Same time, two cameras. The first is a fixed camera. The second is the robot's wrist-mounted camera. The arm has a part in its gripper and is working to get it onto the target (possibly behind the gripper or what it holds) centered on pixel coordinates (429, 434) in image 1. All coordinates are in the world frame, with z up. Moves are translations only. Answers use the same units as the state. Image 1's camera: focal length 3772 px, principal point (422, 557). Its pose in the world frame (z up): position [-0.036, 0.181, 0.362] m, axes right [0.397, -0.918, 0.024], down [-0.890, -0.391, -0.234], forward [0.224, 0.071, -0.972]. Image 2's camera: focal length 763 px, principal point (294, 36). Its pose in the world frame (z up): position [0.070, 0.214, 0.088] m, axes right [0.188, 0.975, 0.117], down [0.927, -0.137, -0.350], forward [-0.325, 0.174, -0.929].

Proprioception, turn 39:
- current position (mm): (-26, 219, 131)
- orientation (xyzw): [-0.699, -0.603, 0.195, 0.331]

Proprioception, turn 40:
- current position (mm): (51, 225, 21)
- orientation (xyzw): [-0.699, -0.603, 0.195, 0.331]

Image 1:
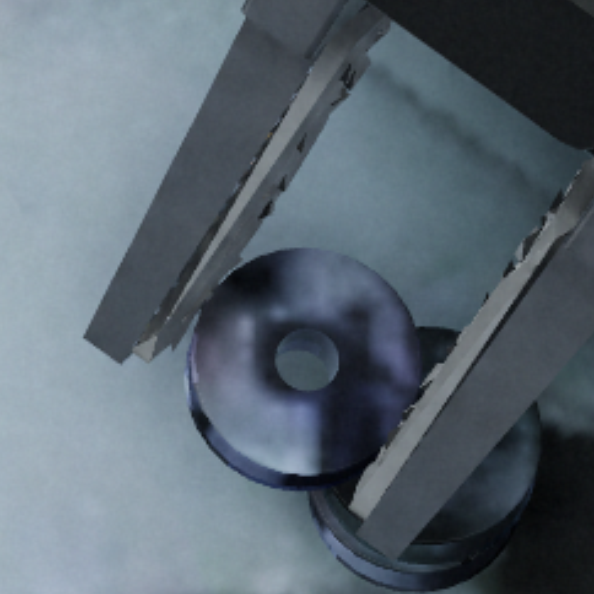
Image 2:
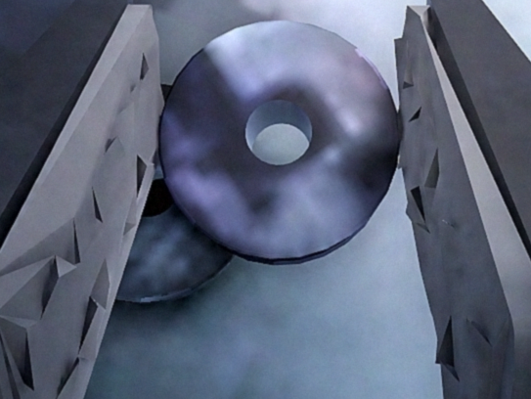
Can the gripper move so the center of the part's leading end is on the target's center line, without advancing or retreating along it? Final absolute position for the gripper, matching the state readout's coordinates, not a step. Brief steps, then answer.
Now at (51, 225, 21)
Move by (1, -14, 0)
x: 51 + 1 = 52
y: 225 - 14 = 211
z: 21 + 0 = 21
Final answer: (52, 211, 21)
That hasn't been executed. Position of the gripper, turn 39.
(-26, 219, 131)
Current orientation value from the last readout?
[-0.699, -0.603, 0.195, 0.331]
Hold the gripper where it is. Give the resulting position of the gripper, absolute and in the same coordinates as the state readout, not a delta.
(51, 225, 21)
